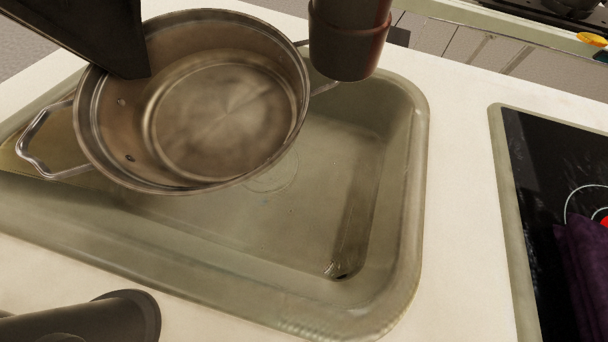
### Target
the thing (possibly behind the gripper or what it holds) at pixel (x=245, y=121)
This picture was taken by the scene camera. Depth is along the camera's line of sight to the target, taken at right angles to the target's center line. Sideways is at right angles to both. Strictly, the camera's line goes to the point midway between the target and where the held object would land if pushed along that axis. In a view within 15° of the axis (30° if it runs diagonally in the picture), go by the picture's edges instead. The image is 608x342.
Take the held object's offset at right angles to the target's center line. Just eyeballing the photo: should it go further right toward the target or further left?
It should go further right.
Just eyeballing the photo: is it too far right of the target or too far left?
It's too far left.
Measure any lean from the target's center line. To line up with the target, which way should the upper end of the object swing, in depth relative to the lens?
Away from the lens
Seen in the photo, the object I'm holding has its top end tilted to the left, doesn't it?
Yes
